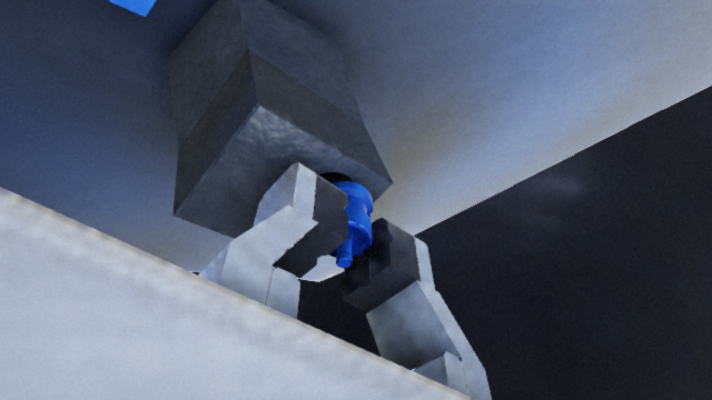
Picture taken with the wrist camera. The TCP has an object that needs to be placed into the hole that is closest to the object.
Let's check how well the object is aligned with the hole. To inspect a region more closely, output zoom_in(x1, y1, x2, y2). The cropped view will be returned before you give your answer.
zoom_in(260, 110, 440, 290)
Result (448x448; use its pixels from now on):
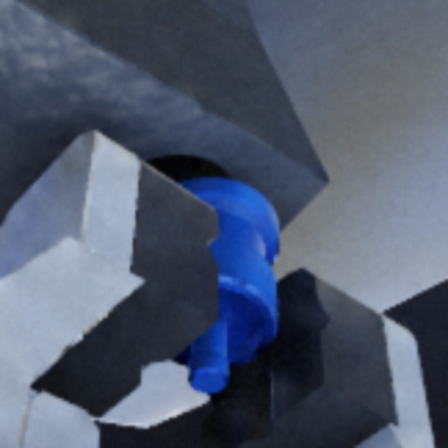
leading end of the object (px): (211, 226)
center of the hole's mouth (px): (170, 212)
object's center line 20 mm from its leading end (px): (208, 365)
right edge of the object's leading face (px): (278, 215)
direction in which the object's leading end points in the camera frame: [0.00, -0.66, 0.75]
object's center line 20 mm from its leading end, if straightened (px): (258, 360)
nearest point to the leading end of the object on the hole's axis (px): (176, 232)
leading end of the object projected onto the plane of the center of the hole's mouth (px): (204, 207)

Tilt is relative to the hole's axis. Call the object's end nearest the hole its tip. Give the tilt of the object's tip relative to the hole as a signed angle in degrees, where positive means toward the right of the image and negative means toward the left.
+13.7°

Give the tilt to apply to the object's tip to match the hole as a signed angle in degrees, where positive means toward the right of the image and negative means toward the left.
-13.7°

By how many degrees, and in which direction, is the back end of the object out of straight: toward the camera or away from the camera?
3.0°, toward the camera
